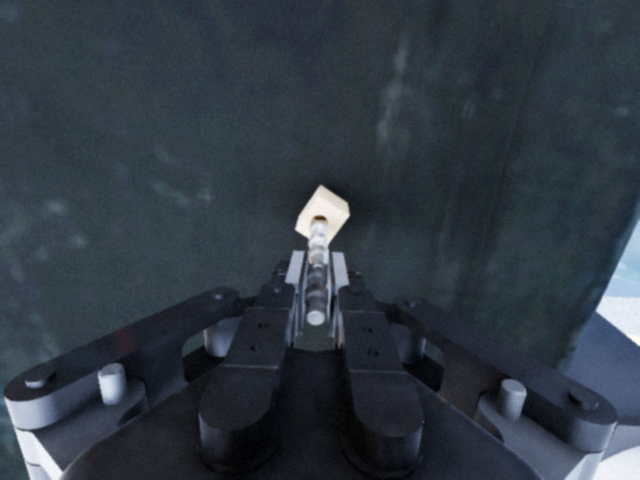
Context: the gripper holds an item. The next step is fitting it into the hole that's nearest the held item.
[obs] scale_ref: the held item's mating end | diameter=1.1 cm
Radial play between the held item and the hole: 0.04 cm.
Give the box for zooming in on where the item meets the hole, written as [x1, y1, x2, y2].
[280, 170, 380, 270]
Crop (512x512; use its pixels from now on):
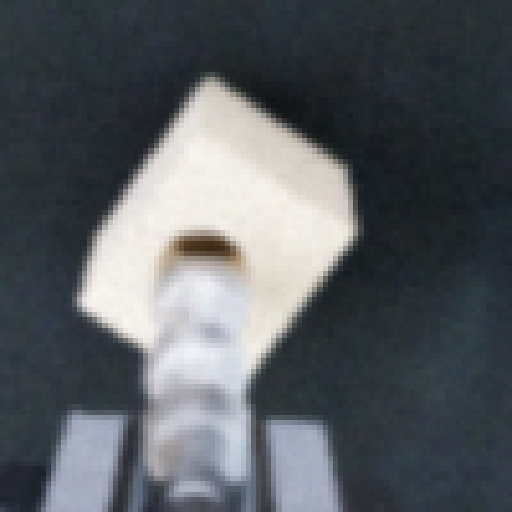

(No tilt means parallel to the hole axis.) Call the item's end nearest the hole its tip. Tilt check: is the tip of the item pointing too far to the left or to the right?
left

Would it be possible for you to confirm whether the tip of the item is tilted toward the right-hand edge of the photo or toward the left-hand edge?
It is tilted toward the left-hand edge.

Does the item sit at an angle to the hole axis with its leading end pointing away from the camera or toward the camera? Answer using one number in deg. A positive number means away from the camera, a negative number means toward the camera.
-6

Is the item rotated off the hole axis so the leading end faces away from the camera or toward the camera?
Toward
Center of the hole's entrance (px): [202, 278]
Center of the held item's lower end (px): [200, 296]
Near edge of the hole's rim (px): [207, 231]
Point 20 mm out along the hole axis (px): [195, 342]
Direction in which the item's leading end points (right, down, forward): [0.02, -0.48, 0.88]
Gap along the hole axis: 5 mm
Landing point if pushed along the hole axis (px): [201, 283]
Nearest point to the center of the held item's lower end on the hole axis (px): [200, 292]
